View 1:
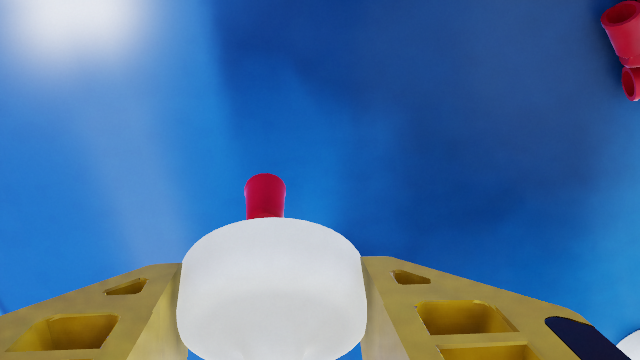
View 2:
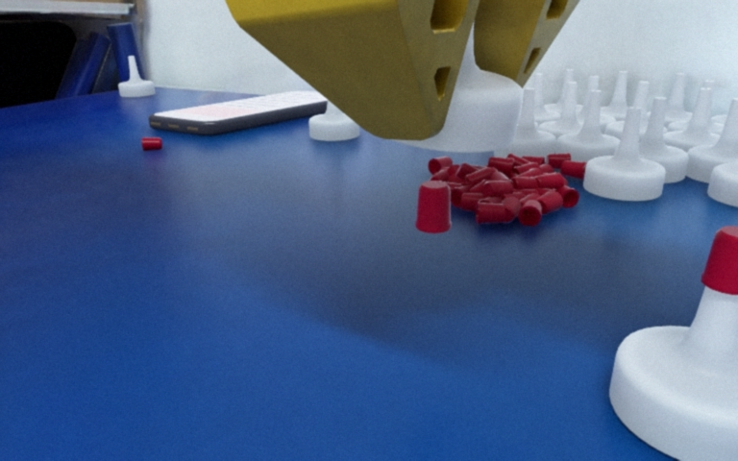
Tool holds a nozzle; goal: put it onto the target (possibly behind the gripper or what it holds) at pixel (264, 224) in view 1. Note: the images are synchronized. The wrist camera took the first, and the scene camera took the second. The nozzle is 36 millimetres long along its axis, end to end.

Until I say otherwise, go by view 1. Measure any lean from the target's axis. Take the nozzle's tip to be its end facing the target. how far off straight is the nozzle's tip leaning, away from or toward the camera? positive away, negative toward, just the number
-7°

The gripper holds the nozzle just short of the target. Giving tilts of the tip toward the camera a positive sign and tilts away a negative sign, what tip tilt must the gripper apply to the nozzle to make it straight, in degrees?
-7°

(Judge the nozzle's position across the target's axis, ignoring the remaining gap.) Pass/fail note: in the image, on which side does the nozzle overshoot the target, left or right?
Right

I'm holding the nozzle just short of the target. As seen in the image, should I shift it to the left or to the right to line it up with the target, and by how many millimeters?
To the left, 1.6 mm

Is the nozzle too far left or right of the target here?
right
